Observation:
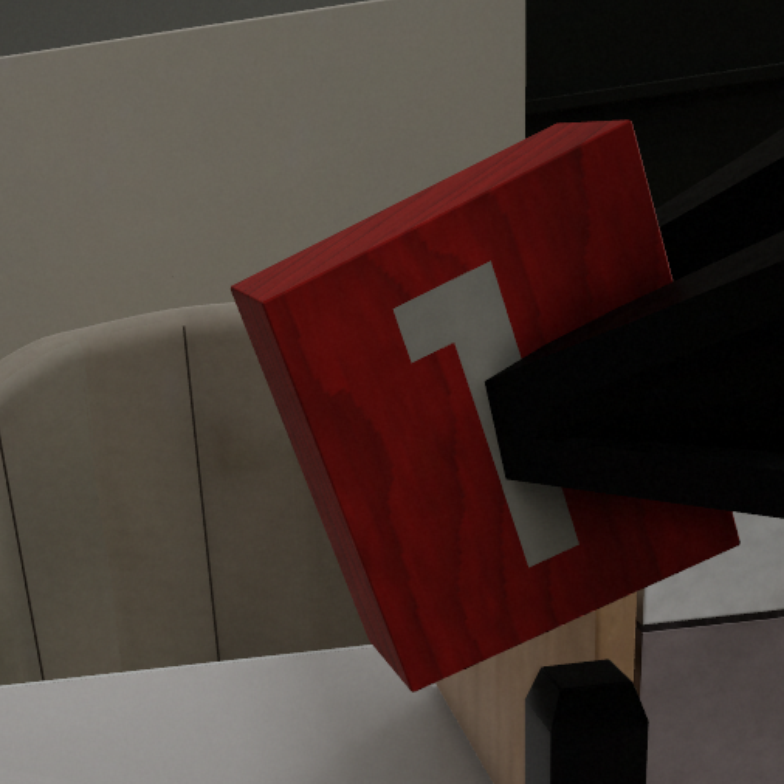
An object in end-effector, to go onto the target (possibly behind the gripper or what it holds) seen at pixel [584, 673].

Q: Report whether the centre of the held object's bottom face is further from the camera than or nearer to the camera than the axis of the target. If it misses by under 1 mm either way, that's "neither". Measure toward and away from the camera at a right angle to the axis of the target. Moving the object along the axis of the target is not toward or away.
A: Nearer
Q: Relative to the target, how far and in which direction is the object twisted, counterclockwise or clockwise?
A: It's twisted 10° counterclockwise.
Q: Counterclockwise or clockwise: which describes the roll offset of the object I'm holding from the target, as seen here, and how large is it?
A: Counterclockwise, 10°.
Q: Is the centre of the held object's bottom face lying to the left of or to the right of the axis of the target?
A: Left
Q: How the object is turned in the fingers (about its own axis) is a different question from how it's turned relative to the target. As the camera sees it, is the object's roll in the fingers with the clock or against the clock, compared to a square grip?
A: against the clock
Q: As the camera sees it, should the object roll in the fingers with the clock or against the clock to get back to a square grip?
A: with the clock
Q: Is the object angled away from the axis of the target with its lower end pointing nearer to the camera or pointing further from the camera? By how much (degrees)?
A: 8° further
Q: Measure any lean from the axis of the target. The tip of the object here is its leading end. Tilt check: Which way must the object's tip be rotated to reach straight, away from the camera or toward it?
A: The tip must be rotated 8° toward the camera.
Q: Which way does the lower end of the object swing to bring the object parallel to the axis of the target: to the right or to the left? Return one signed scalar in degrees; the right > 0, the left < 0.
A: -16
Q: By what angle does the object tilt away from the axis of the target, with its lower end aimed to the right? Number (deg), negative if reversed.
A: 16
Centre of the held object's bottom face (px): [543, 596]
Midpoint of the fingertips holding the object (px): [466, 386]
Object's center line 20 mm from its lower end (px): [493, 446]
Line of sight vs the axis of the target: 69°
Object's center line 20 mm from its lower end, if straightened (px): [544, 430]
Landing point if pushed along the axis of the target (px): [542, 688]
